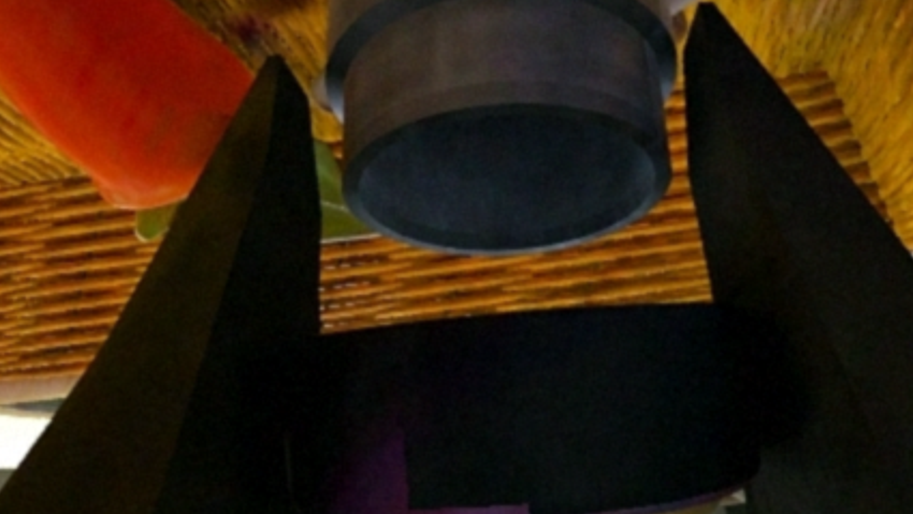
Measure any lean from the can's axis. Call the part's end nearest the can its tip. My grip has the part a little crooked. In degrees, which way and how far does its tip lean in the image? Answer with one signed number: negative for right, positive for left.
2°
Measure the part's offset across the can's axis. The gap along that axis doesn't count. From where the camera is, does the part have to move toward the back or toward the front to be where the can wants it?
back
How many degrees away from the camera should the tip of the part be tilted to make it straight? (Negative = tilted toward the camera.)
13°
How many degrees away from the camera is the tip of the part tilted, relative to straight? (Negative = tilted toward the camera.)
-13°
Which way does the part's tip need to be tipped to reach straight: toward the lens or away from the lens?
Away from the lens, by 13°.
